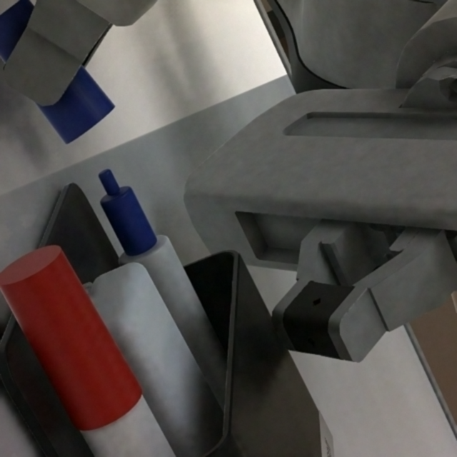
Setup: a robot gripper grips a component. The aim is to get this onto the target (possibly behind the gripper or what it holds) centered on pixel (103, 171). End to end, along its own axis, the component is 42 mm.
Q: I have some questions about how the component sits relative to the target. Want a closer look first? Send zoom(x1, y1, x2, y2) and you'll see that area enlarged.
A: zoom(10, 80, 170, 240)
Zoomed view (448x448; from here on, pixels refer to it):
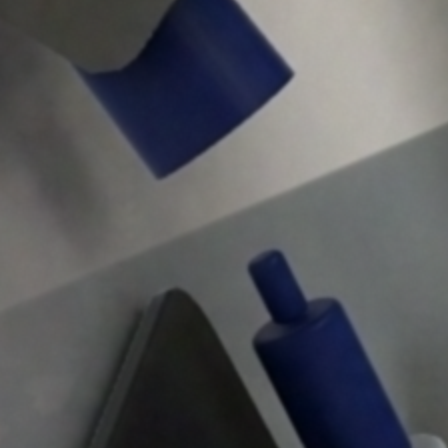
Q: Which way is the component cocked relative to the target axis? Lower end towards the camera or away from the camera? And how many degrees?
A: Towards, 7°
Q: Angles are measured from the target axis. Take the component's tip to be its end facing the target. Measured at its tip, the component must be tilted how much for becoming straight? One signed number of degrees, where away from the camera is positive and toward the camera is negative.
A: +7°
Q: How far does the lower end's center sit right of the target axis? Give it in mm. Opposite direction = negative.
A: +3
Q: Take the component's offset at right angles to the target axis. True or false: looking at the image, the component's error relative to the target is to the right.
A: True
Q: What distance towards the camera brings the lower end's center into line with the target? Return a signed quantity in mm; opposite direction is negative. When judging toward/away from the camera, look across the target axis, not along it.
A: -3
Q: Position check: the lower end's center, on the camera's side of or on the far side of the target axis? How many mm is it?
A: Camera's side, 3 mm
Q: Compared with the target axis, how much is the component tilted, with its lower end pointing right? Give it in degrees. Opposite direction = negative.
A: +10
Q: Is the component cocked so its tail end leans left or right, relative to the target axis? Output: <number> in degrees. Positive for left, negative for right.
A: +10
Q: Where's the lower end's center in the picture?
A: (225, 126)
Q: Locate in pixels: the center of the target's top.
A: (261, 255)
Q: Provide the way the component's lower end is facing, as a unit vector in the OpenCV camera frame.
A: [0.59, 0.77, 0.21]
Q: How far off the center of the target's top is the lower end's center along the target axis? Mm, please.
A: 15 mm
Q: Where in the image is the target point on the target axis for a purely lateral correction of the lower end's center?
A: (197, 133)
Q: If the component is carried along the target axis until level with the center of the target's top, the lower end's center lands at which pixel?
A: (289, 249)
